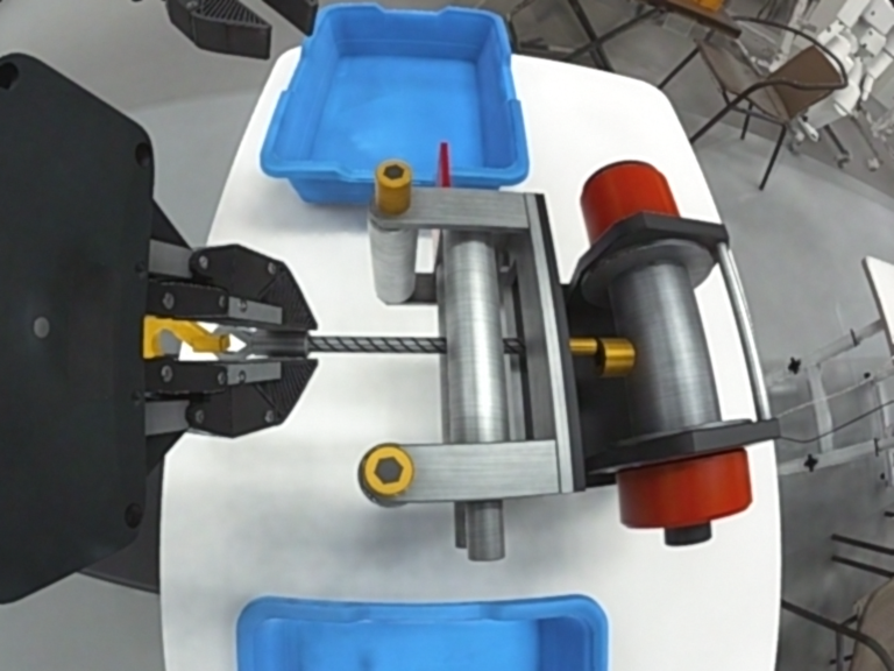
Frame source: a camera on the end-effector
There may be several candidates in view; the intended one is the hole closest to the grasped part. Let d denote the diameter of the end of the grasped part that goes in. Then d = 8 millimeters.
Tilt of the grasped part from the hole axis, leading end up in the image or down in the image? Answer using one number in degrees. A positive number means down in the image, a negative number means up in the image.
0

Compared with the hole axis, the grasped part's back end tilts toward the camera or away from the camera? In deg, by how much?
0 degrees

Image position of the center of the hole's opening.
(597, 357)

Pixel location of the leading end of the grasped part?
(594, 346)

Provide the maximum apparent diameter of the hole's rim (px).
18

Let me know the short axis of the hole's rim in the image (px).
8

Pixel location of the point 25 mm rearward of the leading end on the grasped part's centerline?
(548, 346)

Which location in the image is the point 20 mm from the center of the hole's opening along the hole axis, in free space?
(562, 358)

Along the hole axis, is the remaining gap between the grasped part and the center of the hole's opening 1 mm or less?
no

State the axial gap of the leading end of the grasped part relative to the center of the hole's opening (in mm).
4.2

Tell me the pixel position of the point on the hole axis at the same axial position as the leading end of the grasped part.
(590, 358)

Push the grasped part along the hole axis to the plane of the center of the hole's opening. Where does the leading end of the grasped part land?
(601, 346)

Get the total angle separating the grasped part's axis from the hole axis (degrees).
1

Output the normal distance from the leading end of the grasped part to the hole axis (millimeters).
7.3
